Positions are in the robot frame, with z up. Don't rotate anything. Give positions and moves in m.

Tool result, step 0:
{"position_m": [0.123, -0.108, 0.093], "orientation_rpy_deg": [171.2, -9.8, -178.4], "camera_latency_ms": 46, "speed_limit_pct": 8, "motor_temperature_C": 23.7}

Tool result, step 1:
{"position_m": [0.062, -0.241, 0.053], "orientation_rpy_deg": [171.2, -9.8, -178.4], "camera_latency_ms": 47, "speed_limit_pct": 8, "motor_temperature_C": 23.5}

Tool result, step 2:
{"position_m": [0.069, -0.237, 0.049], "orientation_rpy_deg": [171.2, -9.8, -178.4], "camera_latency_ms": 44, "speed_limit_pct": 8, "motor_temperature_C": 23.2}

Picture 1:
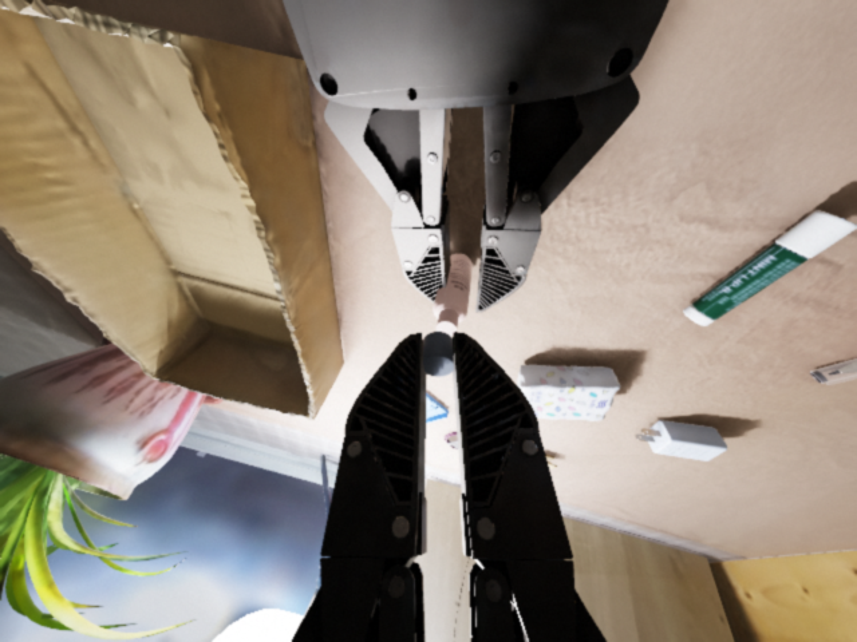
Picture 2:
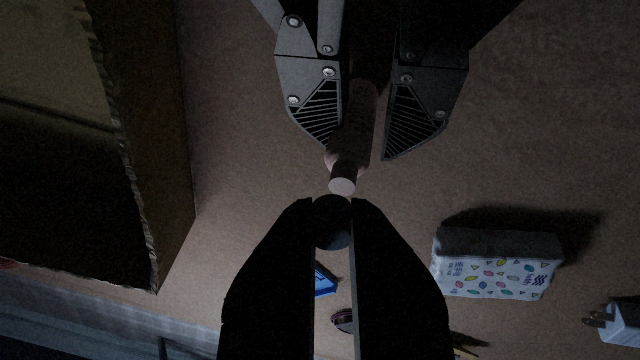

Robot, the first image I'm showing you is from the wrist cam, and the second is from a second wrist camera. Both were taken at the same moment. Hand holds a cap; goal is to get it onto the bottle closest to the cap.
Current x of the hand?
0.069 m

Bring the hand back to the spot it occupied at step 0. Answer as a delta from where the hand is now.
[0.054, 0.129, 0.044]
